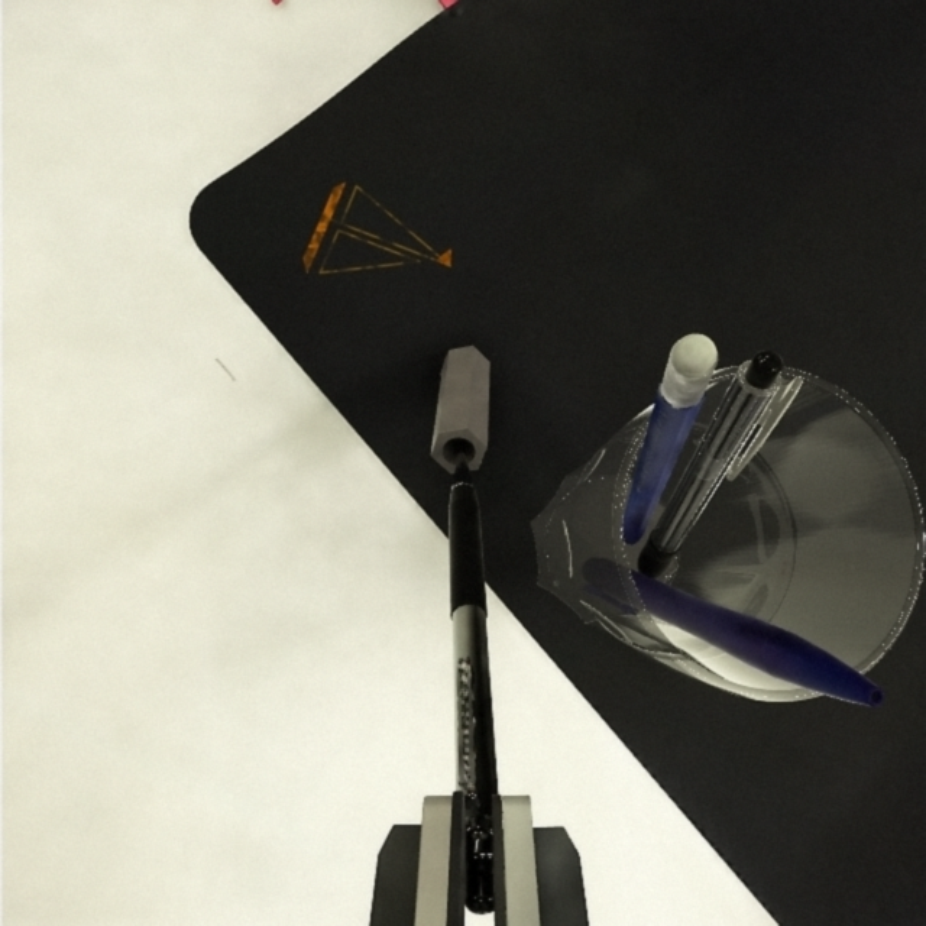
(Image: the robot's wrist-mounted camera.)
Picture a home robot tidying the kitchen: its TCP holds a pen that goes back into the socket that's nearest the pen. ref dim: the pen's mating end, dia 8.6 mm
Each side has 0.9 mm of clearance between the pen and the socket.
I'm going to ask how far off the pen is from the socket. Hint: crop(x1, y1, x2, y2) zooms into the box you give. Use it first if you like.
crop(410, 370, 560, 520)
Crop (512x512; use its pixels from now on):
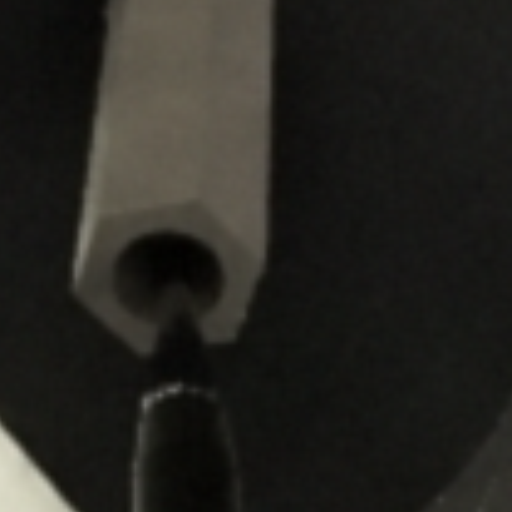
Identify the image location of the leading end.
(177, 290)
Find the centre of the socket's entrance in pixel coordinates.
(168, 279)
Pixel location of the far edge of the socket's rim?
(164, 326)
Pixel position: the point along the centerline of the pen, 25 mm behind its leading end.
(184, 460)
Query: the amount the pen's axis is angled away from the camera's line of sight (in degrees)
34°
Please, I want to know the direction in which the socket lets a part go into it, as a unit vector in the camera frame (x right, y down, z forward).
[0.04, -0.57, 0.82]
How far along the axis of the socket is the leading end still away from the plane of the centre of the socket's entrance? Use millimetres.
4.8 mm
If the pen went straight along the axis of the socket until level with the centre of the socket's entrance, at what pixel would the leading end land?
(179, 260)
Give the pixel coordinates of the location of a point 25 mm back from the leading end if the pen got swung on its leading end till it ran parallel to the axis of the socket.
(164, 461)
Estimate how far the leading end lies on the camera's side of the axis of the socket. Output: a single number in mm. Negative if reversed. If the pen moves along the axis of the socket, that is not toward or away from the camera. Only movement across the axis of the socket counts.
2.1
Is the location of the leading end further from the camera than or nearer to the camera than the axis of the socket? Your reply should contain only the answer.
Nearer
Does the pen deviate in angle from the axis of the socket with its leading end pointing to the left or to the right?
Left
